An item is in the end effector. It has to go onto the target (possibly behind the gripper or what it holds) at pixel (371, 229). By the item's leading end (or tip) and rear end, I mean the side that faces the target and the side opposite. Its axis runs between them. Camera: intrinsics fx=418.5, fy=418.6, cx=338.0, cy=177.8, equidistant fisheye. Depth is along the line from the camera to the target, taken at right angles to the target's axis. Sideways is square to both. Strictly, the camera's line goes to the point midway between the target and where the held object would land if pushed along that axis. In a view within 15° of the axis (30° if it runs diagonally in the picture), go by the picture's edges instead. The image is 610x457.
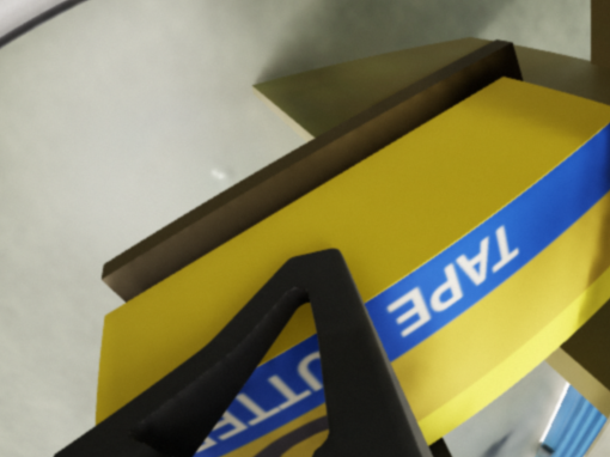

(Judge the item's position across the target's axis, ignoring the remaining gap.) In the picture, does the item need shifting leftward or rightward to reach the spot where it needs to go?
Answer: It needs shifting rightward.
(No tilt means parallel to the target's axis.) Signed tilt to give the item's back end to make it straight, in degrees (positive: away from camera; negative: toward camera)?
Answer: +2°
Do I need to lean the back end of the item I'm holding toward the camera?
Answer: No.
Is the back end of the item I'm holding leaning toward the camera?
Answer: Yes.
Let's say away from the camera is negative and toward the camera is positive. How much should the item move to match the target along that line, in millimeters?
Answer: +4.6 mm
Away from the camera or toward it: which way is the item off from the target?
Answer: away
